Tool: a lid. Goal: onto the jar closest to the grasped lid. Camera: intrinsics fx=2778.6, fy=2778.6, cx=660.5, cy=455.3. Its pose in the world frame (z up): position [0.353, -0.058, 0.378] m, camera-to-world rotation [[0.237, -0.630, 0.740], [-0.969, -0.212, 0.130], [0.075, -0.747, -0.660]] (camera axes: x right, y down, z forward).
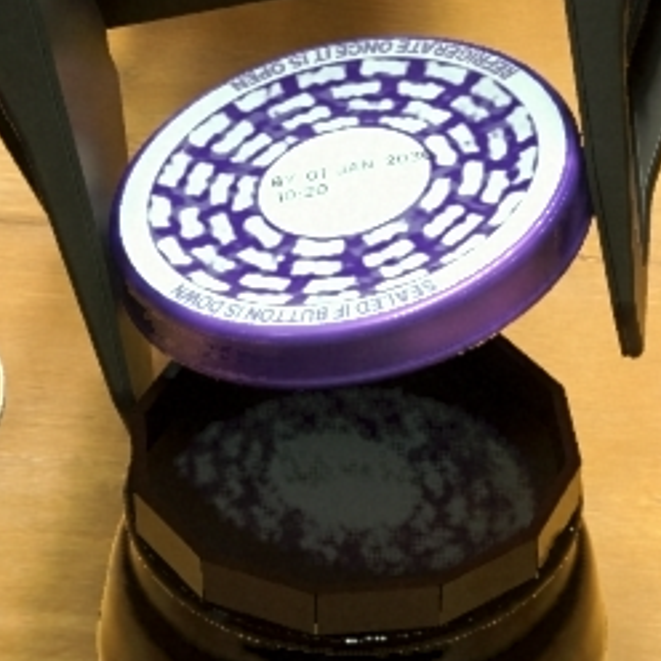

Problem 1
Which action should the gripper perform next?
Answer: Swing the lid's rear end 13 degrees right, pivoting on its bottom. Shift the lid 30 mm towards the camera. Then slide it straight on.

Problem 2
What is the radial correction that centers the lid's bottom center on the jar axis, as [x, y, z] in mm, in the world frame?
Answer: [-28.9, -9.4, 0.0]

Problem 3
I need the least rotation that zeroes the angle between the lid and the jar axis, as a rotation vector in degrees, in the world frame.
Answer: [11, 5, 0]

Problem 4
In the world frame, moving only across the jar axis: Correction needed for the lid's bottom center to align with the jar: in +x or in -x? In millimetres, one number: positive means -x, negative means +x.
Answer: 29

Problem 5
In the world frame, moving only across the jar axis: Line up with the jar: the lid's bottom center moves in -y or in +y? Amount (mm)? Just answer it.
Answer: -y, 9 mm

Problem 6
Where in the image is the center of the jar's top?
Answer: (355, 436)

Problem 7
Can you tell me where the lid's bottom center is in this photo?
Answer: (357, 227)

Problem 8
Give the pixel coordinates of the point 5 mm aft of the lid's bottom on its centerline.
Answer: (349, 199)

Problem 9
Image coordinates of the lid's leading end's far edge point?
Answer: (356, 85)

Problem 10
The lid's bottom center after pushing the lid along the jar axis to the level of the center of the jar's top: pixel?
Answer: (356, 294)
